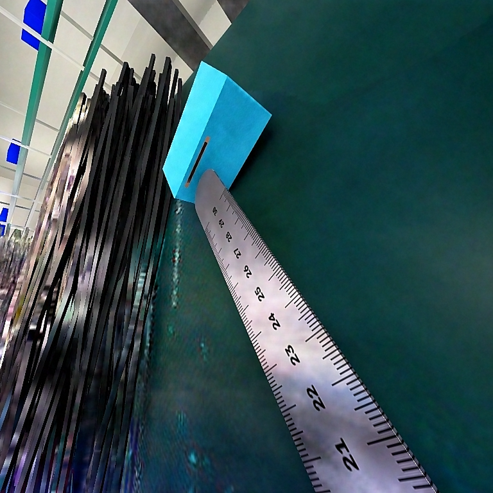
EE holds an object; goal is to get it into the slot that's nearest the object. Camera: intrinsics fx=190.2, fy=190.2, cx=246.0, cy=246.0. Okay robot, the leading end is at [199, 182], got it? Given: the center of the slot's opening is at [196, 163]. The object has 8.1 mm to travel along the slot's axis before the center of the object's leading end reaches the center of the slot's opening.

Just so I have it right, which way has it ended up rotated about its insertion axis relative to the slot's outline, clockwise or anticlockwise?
Anticlockwise

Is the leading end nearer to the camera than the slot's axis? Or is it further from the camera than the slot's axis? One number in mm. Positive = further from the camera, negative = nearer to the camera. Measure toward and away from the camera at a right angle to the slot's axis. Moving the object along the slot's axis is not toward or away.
6

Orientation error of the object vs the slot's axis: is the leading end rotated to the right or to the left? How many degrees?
0.6° right

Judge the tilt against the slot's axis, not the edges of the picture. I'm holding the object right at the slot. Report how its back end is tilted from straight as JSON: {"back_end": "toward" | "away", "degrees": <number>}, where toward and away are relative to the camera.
{"back_end": "toward", "degrees": 4.9}
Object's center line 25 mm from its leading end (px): [211, 204]
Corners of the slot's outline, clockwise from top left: [204, 141], [207, 142], [189, 183], [186, 182]
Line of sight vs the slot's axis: 29.7°
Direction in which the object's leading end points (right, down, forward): [-0.40, -0.67, 0.62]
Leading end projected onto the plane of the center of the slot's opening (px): [195, 175]
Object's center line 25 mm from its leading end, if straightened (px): [213, 206]
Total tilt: 4.9°
